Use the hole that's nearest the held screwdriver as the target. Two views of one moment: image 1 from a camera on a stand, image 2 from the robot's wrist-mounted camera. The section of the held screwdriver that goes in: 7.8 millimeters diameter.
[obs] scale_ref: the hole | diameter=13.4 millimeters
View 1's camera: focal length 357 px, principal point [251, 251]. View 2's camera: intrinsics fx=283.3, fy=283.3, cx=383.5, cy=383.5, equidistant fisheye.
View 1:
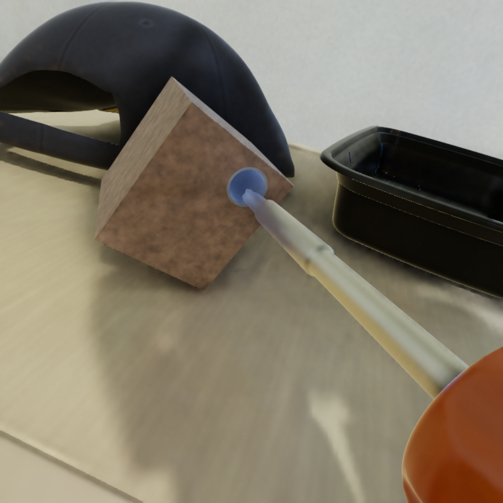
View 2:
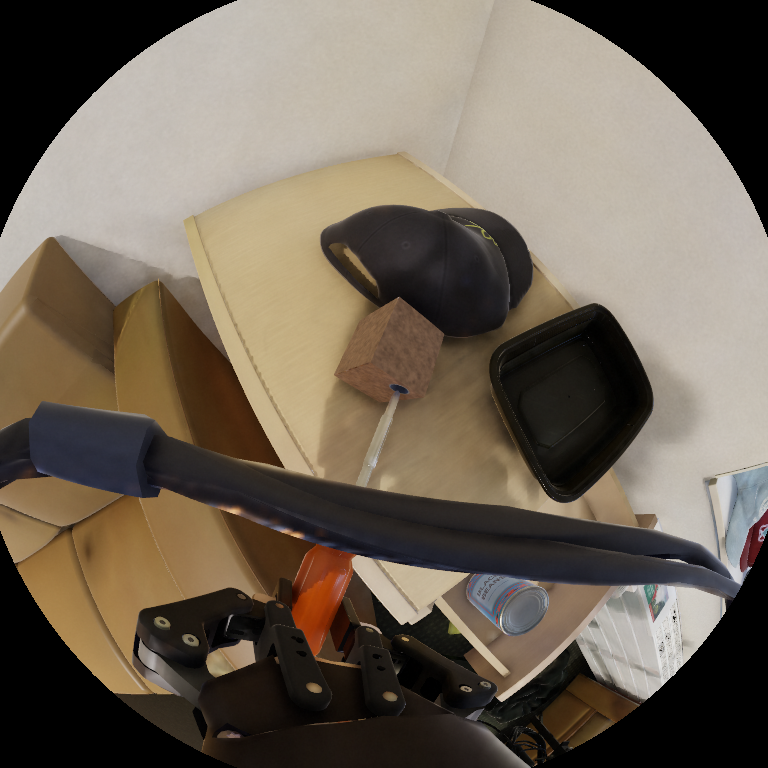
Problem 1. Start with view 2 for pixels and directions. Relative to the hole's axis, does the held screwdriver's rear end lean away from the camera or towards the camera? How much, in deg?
8.1 degrees towards
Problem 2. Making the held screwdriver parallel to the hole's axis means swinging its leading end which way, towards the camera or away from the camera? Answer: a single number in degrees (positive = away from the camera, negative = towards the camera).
-8.1
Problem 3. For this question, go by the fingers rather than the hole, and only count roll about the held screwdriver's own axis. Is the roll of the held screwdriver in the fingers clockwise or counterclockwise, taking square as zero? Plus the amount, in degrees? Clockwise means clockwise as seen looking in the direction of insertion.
9.1 degrees clockwise
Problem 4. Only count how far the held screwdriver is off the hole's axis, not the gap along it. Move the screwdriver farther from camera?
No
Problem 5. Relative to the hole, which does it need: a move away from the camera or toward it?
toward
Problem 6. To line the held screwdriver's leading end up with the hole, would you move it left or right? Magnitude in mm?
0 mm
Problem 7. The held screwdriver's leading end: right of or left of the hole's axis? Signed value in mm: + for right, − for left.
0
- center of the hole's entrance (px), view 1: [247, 187]
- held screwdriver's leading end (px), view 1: [246, 192]
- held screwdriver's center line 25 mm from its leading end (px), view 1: [270, 215]
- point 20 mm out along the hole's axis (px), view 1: [265, 212]
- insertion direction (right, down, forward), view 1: [-0.29, -0.53, 0.79]
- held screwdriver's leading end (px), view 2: [397, 390]
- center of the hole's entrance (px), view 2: [399, 389]
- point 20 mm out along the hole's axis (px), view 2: [389, 415]
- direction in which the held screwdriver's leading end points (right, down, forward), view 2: [0.34, -0.81, 0.48]
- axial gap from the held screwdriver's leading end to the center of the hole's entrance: 1 mm
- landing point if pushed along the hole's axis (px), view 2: [398, 389]
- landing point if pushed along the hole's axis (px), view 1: [245, 191]
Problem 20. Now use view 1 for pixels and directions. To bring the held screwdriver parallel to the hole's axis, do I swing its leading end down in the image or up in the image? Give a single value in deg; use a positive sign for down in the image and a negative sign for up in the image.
-8.0
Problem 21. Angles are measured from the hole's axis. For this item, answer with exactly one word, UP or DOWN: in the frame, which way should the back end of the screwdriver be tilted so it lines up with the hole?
DOWN
